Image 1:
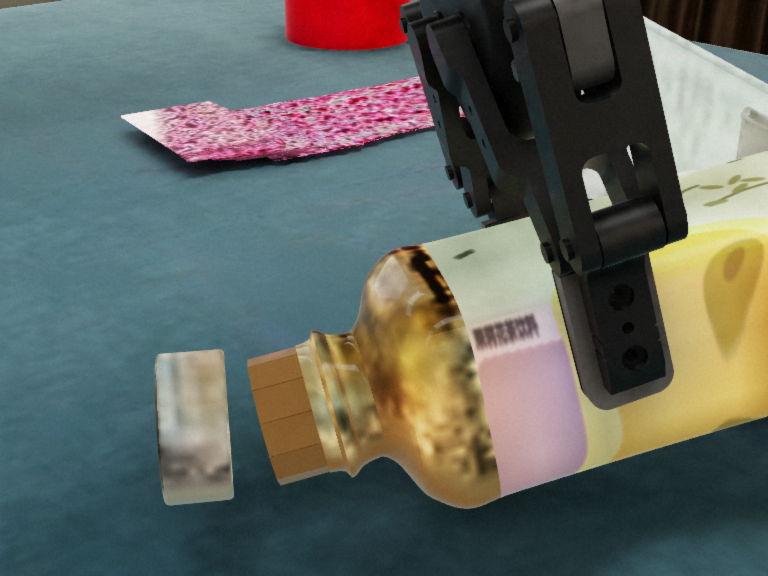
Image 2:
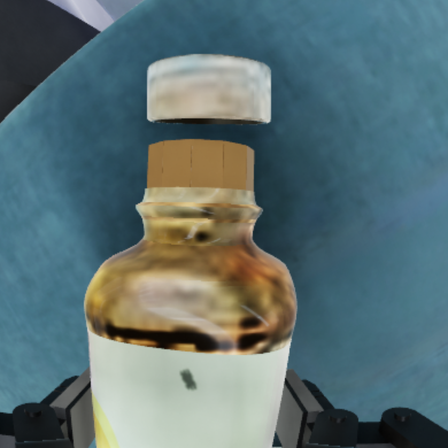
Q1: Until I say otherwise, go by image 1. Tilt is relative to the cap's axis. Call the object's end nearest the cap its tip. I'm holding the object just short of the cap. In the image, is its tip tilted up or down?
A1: Down

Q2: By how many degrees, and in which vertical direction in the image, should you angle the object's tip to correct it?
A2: 11° up

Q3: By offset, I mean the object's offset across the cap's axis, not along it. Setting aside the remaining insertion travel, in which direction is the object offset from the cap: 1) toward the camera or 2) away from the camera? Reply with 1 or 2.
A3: 1

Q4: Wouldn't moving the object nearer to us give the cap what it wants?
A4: No

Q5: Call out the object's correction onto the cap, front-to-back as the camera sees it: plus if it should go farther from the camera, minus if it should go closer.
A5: +3 mm

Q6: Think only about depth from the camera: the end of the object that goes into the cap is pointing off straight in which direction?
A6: Away from the camera
